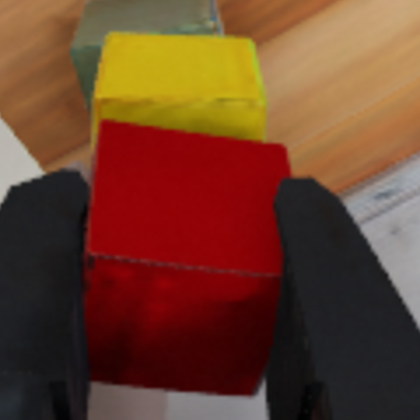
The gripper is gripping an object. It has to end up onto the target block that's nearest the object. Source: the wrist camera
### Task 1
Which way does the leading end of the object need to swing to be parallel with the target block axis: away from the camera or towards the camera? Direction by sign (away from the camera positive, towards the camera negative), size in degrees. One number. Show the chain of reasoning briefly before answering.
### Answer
If it were straight, the object would be seen about 34° from end-on
It's seen about 42° from end-on
Its back end leans 42 - 34 = 8° away from the camera, so its leading end points towards the camera
Answer: 8
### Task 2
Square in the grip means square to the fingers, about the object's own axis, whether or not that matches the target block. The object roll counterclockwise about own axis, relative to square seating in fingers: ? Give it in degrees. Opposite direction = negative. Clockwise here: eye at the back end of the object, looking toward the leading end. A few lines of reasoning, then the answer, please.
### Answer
Across its leading end, its midline runs from (87, 184) to (265, 208)
Square in the fingers, that would run from (86, 195) to (267, 197)
So it's rolled about 10° clockwise
Answer: -10
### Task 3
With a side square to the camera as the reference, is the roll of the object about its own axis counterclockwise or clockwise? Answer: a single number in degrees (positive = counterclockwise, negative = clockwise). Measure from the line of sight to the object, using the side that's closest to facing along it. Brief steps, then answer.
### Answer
Across its leading end, its midline runs from (87, 184) to (265, 208)
Square to the camera, that would run from (87, 197) to (267, 195)
So it's rolled about 11° clockwise
Answer: -11
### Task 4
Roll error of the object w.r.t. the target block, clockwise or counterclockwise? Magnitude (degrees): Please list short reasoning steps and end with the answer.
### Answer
Across its leading end, its midline runs from (87, 184) to (265, 208)
Matched to the target block, that would run from (86, 194) to (267, 198)
So it's rolled about 8° clockwise
Answer: 8° clockwise
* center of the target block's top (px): (177, 176)
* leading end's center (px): (177, 197)
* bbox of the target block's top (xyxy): [91, 96, 270, 245]
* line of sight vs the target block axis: 32°
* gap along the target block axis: 6.1 mm
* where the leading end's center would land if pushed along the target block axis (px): (177, 177)
